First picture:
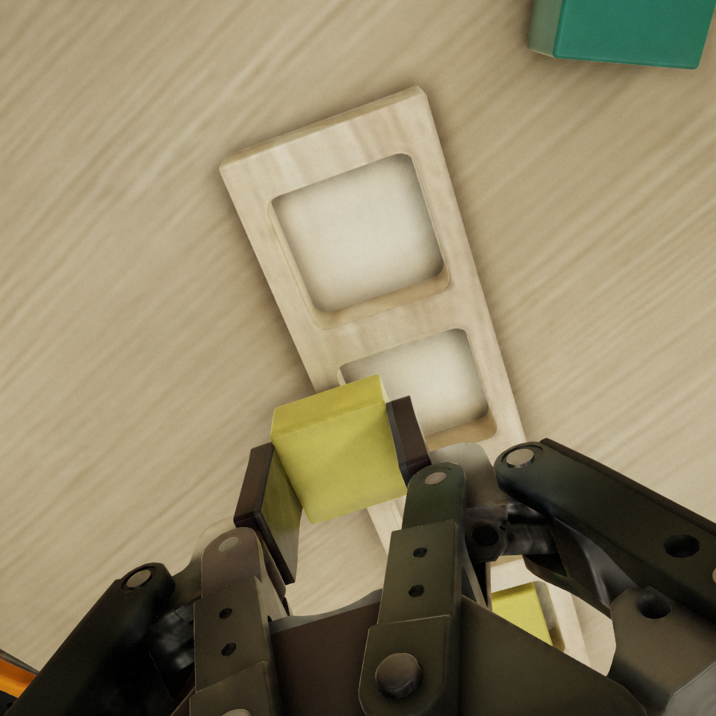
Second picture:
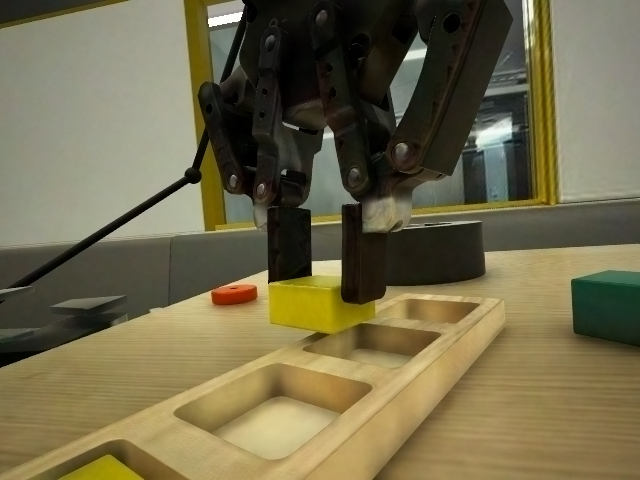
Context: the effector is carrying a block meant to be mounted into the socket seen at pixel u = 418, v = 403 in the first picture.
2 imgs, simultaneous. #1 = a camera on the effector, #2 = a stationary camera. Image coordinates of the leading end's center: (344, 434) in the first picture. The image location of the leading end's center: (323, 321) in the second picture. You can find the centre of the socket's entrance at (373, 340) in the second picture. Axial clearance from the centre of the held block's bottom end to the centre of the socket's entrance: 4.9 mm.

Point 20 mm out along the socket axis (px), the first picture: (427, 441)
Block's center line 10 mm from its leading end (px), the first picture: (344, 452)
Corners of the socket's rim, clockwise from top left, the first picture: (332, 368), (466, 324), (499, 435), (375, 473)
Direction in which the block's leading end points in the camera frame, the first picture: [-0.04, -0.41, 0.91]
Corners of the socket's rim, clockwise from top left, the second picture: (297, 349), (356, 321), (445, 332), (397, 369)
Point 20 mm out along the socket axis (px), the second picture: (369, 287)
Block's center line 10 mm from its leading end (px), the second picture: (322, 296)
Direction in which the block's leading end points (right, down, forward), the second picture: [0.03, 1.00, 0.01]
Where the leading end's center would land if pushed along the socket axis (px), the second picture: (324, 333)
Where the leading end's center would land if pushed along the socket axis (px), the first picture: (343, 425)
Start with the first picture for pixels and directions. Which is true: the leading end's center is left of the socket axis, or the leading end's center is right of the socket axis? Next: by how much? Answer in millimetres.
22.7 mm left
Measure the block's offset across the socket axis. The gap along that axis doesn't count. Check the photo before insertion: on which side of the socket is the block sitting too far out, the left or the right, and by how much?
The left, 22.7 mm
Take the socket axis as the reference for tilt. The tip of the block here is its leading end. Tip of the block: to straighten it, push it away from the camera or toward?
Toward
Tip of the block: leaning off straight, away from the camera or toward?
Away
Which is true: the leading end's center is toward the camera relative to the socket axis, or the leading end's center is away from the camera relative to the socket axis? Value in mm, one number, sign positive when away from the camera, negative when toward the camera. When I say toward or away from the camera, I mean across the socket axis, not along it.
4.5
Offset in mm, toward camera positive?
-4.5 mm
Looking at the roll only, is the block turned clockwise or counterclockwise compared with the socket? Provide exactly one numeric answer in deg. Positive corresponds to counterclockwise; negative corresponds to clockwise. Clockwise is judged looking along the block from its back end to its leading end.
0.2
